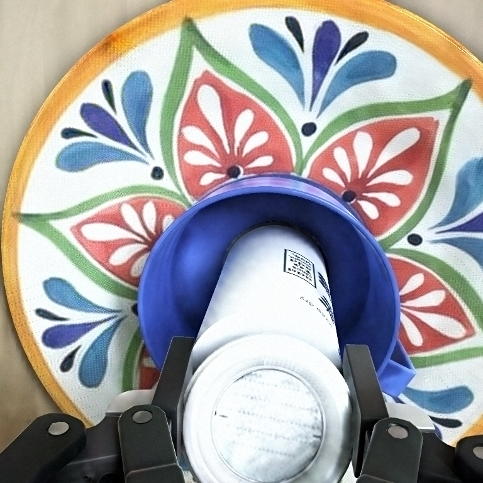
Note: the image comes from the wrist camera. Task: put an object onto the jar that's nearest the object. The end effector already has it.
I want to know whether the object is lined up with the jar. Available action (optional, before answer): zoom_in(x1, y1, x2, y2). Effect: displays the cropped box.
zoom_in(80, 183, 380, 483)
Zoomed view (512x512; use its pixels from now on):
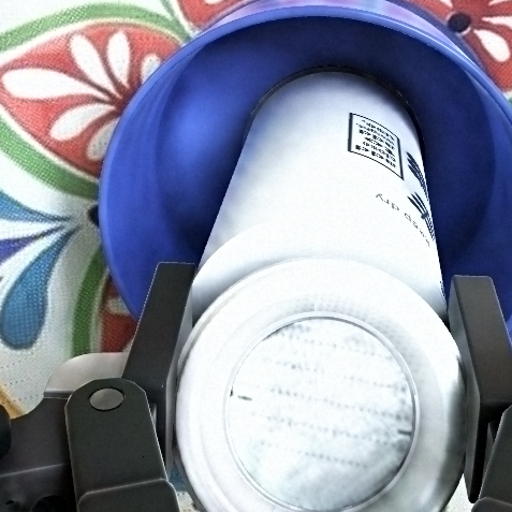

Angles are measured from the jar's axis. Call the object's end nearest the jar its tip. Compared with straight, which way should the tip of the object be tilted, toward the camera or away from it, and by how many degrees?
Toward the camera, 22°

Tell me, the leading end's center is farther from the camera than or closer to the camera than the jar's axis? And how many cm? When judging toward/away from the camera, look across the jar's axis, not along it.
farther, 0.31 cm

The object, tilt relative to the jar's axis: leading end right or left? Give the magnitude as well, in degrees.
left, 3°
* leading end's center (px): [320, 410]
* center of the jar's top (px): [314, 341]
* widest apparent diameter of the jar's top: 273 px
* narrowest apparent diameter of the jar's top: 241 px
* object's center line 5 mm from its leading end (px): [321, 417]
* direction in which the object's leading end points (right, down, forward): [0.00, 0.10, 1.00]
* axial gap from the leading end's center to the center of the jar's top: 1.66 cm
